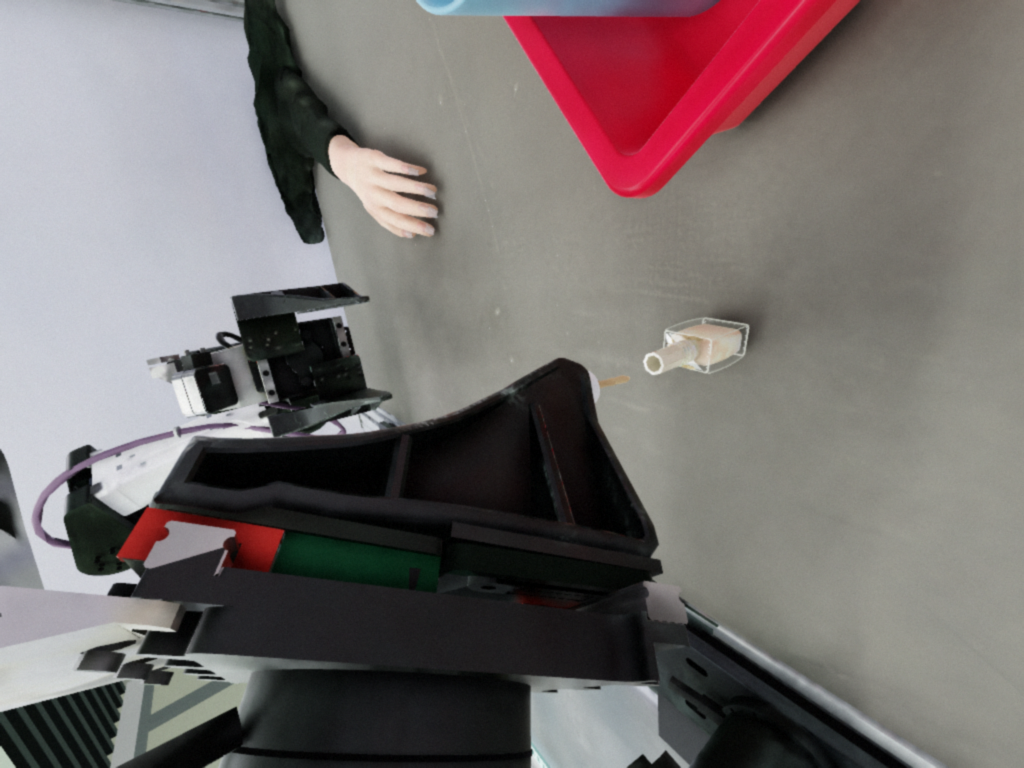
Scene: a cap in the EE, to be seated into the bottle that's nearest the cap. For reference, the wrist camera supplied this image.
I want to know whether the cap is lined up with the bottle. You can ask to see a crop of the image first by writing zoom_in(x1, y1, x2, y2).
zoom_in(570, 300, 690, 420)
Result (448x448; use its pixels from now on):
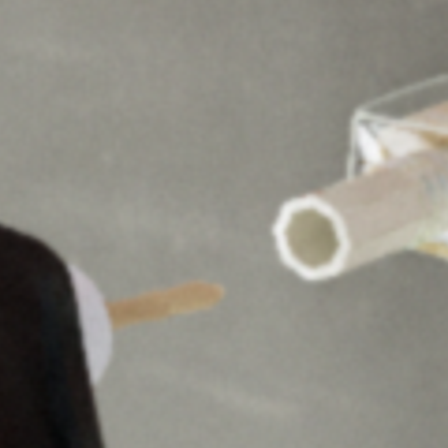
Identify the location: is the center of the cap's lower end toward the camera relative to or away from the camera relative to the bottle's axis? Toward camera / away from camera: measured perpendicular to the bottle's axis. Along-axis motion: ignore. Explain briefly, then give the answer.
Leading end at [216, 291], bottle at [311, 238]
Gap along the axis ≈ 18.4 mm
Pushed straight in, it lands at [310, 253]
Its miss has a component of 7.2 px away from the camera
Scale that way ≈ 6.45 px/mm
Offset = 7.2 / 6.45 = 1.1 mm
Answer: Away
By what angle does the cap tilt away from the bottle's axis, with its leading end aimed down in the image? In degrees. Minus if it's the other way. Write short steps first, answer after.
Leading end at [216, 291]
20 mm back along its center line: [104, 317]
If it were straight, that would be at [103, 336]
The difference has a component of 17.5 px up in the image
At about 8.83 px/mm, that's 17.5 / 8.83 = 2.0 mm
Its rear end leans asin(2.0 / 20) = 6° that way, so its leading end points down in the image
Answer: 6
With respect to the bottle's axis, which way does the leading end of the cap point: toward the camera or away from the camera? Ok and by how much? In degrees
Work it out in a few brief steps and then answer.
Leading end at [216, 291]
20 mm back along its center line: [104, 317]
If it were straight, that would be at [103, 336]
The difference has a component of 7.3 px toward the camera
At about 6.15 px/mm, that's 7.3 / 6.15 = 1.2 mm
Its rear end leans asin(1.2 / 20) = 3° that way, so its leading end points away from the camera
Answer: Away, 3°
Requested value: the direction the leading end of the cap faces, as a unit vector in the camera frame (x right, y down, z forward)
[0.80, -0.16, 0.58]
